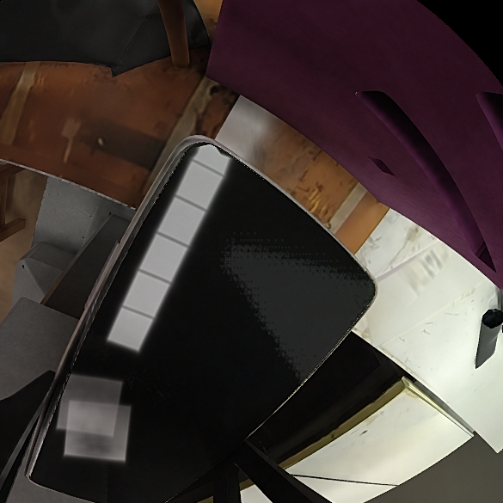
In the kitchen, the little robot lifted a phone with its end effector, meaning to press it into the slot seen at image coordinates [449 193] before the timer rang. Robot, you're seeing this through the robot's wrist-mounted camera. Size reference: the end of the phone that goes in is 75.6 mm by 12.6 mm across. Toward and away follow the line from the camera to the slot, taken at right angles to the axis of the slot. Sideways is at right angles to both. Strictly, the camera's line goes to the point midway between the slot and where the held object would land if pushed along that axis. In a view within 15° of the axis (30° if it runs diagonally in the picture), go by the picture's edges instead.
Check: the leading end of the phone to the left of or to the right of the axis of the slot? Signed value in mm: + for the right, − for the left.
-29.9

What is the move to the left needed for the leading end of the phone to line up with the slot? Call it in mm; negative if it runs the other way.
-29.9

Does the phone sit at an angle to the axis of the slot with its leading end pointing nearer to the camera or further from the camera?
Further

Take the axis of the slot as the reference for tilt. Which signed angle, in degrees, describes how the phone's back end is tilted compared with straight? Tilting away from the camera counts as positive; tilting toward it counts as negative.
-11°

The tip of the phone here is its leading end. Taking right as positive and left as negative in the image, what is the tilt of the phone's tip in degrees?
-3°

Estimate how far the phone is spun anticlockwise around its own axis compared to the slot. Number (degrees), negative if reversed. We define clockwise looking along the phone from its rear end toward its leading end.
-1

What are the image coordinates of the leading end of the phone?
x=305, y=210

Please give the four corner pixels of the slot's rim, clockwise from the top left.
x=351, y=92, x=383, y=89, x=497, y=274, x=473, y=254

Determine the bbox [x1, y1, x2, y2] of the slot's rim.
[351, 89, 497, 274]

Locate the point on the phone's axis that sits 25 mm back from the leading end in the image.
x=255, y=281

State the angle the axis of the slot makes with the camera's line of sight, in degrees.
70

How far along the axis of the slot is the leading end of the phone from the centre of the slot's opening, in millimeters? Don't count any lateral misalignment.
34.6 mm

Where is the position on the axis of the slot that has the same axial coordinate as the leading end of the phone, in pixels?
x=384, y=279

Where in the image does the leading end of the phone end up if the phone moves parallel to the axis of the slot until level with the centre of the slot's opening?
x=369, y=115

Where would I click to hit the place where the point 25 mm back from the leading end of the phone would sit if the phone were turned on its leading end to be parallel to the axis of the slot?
x=256, y=277
